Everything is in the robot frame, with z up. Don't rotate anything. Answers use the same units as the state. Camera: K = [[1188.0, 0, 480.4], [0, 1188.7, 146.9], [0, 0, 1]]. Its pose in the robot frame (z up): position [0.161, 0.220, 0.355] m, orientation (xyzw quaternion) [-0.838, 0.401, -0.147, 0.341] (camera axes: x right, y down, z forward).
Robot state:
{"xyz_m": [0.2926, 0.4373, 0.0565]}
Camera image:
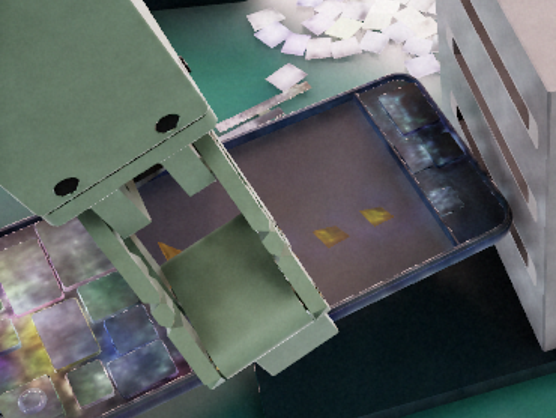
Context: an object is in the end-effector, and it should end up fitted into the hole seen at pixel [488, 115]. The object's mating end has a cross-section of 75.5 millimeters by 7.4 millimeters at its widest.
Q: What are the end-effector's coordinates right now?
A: [0.2926, 0.4373, 0.0565]
